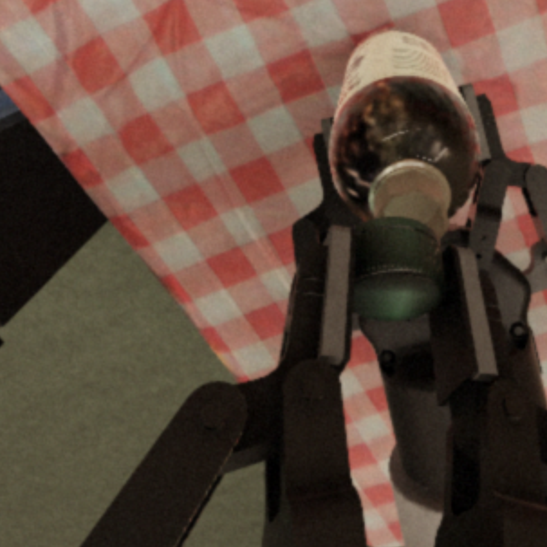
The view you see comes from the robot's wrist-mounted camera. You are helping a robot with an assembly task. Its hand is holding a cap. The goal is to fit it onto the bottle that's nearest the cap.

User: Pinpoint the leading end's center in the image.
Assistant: [391, 246]
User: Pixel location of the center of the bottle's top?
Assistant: [412, 221]
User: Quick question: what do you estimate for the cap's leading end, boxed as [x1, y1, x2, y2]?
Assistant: [343, 215, 439, 272]
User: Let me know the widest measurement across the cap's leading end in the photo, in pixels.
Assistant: 97 px
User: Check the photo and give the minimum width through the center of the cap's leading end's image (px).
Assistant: 57 px
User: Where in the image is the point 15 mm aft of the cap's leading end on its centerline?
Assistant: [392, 290]
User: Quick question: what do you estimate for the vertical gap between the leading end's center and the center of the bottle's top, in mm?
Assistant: 8 mm
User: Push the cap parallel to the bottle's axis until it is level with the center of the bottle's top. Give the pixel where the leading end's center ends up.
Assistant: [390, 231]
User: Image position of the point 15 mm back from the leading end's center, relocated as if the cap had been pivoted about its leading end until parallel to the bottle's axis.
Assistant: [392, 277]
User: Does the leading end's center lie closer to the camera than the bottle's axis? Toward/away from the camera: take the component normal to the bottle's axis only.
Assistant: No
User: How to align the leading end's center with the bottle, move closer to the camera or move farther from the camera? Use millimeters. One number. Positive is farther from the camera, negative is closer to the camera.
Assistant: -3
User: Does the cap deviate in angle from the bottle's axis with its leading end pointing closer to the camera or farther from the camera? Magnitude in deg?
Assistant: Closer, 20 degrees
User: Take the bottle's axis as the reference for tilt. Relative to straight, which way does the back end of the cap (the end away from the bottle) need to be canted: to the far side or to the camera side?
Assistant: Camera side
